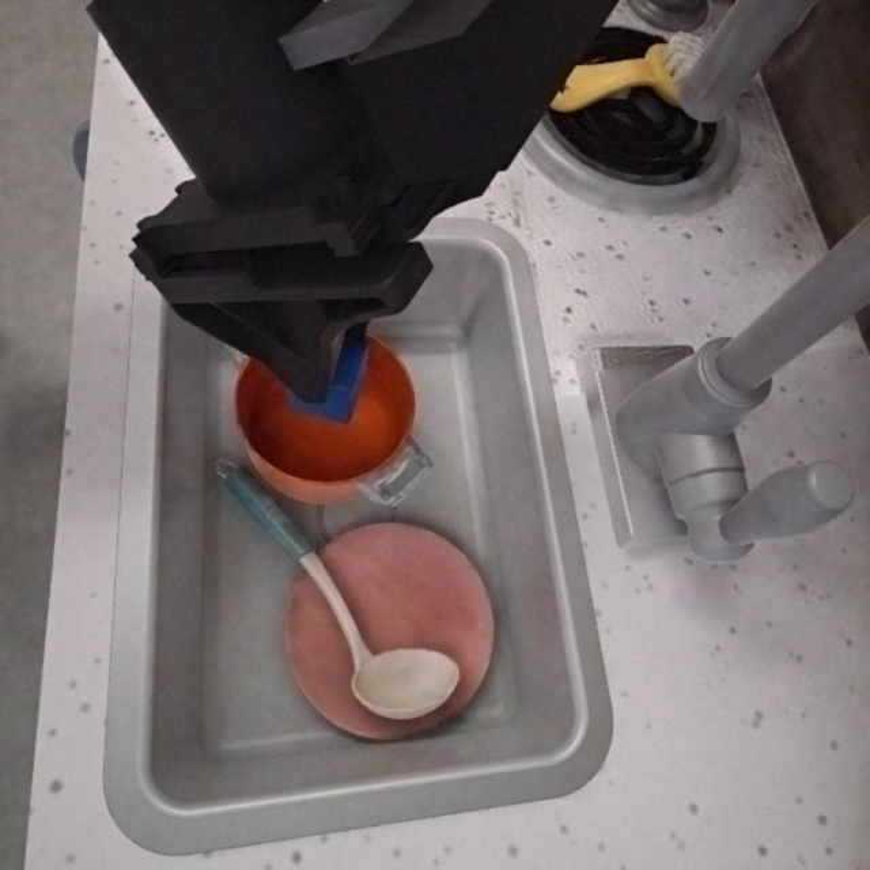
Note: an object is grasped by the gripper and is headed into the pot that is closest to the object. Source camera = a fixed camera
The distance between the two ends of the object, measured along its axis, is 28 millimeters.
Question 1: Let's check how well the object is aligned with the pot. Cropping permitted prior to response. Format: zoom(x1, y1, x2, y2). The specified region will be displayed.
zoom(120, 190, 460, 530)
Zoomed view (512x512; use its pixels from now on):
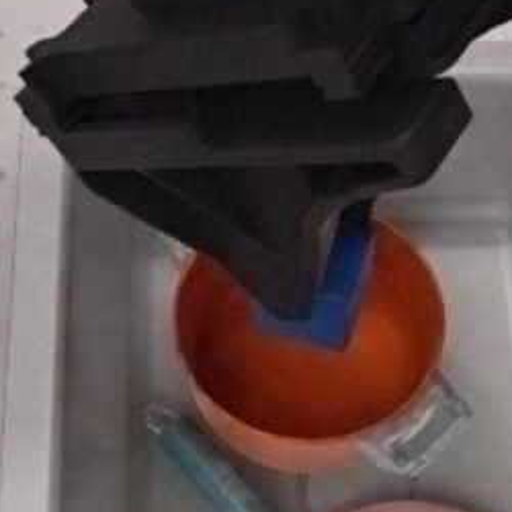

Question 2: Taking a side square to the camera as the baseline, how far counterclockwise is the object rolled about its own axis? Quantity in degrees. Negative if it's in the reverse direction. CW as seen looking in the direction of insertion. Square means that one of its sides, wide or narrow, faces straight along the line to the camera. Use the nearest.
-17.8

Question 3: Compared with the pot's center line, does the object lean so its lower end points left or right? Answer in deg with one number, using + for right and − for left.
1.3

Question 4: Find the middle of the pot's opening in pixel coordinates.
(311, 315)

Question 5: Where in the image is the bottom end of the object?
(314, 305)

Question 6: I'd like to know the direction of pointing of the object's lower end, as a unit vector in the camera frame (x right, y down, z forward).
[-0.13, 0.51, 0.85]

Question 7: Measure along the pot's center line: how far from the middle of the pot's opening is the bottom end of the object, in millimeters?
8.8 mm

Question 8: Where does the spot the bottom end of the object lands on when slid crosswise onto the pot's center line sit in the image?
(311, 303)

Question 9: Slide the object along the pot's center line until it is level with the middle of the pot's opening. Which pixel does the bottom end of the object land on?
(313, 317)
